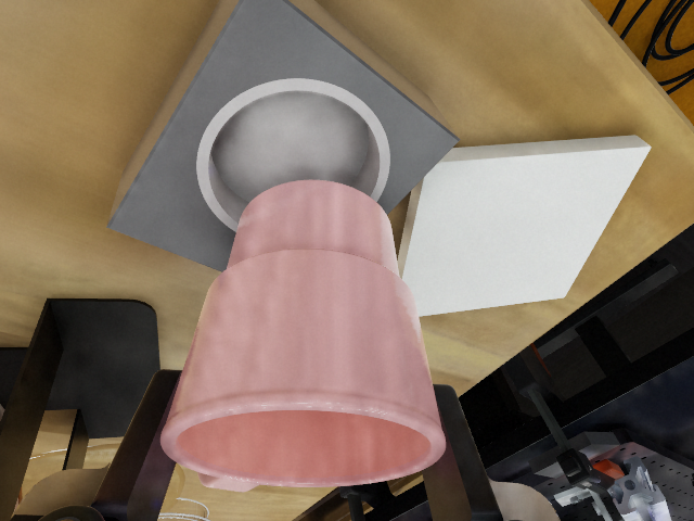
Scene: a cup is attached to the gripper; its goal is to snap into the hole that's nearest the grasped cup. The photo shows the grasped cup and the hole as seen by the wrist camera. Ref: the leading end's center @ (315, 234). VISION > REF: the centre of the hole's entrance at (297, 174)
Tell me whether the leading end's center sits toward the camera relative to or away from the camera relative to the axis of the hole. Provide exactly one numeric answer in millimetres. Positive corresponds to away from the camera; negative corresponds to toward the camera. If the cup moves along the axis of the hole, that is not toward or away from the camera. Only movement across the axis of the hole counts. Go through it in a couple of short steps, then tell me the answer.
Leading end at (315, 234), hole at (297, 174)
Gap along the axis ≈ 11.0 mm
Pushed straight in, it lands at (311, 213)
Its miss has a component of 40.9 px away from the camera
Scale that way ≈ 2.62 px/mm
Offset = 40.9 / 2.62 = 15.6 mm
Answer: 15.6

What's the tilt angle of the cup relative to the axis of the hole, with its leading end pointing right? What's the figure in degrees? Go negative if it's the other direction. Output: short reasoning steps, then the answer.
Leading end at (315, 234)
50 mm back along its center line: (308, 389)
If it were straight, that would be at (345, 370)
The difference has a component of 40.7 px left
At about 4.21 px/mm, that's 40.7 / 4.21 = 9.7 mm
Its tail end leans asin(9.7 / 50) = 11° that way, so its leading end points right
Answer: 11

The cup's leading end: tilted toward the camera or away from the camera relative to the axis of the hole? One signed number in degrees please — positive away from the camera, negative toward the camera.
-8
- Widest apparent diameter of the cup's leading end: 153 px
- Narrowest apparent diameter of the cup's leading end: 101 px
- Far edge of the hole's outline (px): (310, 237)
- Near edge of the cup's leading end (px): (302, 177)
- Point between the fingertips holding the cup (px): (307, 392)
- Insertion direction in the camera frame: [-0.19, -0.68, 0.71]
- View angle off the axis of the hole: 33°
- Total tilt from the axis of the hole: 13°
